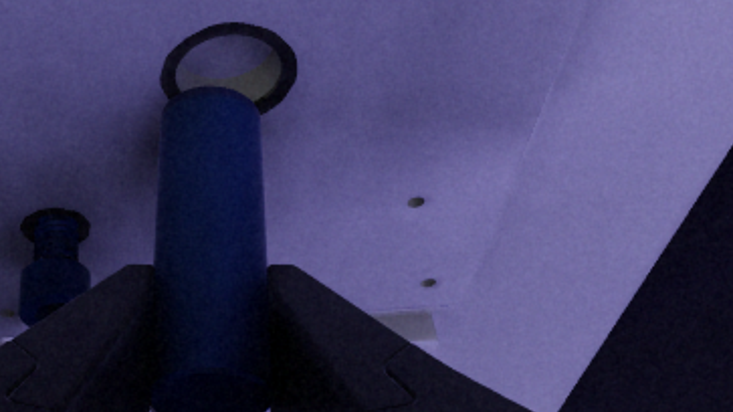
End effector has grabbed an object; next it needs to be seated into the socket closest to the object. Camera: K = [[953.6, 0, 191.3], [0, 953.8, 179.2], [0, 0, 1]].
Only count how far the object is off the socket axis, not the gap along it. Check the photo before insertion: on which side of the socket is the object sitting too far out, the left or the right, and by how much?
The left, 4 mm
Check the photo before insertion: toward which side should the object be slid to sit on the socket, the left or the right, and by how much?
The right, 4 mm
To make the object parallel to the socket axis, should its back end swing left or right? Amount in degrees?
Right, 5 degrees
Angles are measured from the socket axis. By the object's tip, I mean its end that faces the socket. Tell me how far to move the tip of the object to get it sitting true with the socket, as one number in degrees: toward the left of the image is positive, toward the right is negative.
5°
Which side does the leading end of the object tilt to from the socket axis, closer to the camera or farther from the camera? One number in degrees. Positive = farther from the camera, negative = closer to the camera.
+1
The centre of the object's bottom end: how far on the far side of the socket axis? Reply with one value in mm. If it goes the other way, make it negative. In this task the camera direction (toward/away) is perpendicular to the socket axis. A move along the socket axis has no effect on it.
+5
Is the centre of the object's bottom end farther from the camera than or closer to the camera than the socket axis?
Farther
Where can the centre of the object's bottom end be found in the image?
[210, 119]
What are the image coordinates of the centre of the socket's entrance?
[228, 75]
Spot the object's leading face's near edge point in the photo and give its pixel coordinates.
[205, 83]
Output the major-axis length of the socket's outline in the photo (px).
107 px
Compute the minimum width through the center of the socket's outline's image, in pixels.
76 px
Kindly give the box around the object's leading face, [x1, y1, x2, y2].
[160, 83, 260, 152]
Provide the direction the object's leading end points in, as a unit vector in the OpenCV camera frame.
[0.02, -0.76, 0.65]
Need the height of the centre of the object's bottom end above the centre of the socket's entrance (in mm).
5 mm
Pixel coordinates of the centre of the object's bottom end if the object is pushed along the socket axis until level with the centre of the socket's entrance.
[207, 98]
